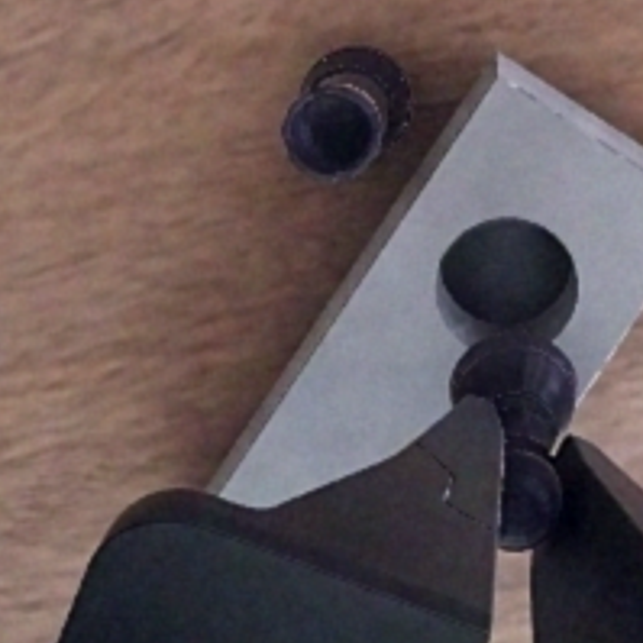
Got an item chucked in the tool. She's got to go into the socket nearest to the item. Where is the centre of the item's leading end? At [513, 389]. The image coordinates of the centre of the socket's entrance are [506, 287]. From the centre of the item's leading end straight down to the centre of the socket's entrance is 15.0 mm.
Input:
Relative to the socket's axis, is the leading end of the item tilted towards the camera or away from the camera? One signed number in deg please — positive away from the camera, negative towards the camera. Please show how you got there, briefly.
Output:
Leading end at [513, 389]
30 mm back along its center line: [515, 523]
If it were straight, that would be at [519, 488]
The difference has a component of 36.3 px away from the camera
At about 7.55 px/mm, that's 36.3 / 7.55 = 4.8 mm
Its back end leans asin(4.8 / 30) = 9° that way, so its leading end points towards the camera
Answer: -9
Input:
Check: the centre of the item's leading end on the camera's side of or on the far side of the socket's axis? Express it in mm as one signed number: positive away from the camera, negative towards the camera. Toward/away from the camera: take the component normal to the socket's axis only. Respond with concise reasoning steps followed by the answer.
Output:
Leading end at [513, 389], socket at [506, 287]
Gap along the axis ≈ 15.0 mm
Pushed straight in, it lands at [511, 351]
Its miss has a component of 64.0 px away from the camera
Scale that way ≈ 5.79 px/mm
Offset = 64.0 / 5.79 = 11.1 mm
Answer: +11.1
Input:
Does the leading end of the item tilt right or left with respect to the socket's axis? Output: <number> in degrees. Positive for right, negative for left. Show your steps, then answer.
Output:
Leading end at [513, 389]
30 mm back along its center line: [515, 523]
If it were straight, that would be at [519, 488]
The difference has a component of 5.3 px left
At about 7.87 px/mm, that's 5.3 / 7.87 = 0.7 mm
Its back end leans asin(0.7 / 30) = 1° that way, so its leading end points right
Answer: +1
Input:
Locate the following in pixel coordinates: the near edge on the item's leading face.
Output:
[510, 330]
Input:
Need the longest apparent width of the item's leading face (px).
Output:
129
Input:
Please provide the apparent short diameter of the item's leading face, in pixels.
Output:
114
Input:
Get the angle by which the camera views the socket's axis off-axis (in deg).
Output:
19
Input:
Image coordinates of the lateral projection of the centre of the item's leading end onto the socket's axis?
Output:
[508, 319]
